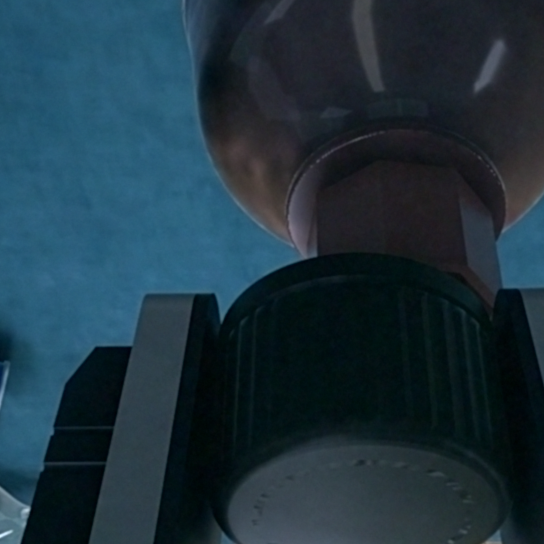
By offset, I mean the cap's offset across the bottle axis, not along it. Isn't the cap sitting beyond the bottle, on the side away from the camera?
No

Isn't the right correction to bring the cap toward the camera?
No

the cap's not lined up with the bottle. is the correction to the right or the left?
to the right

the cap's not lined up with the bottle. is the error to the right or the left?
to the left

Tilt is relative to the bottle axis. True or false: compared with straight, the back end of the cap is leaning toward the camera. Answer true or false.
true

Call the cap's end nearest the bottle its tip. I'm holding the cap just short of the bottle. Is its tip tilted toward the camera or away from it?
Away from the camera.

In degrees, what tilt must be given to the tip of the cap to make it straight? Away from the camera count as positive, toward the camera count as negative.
-3°
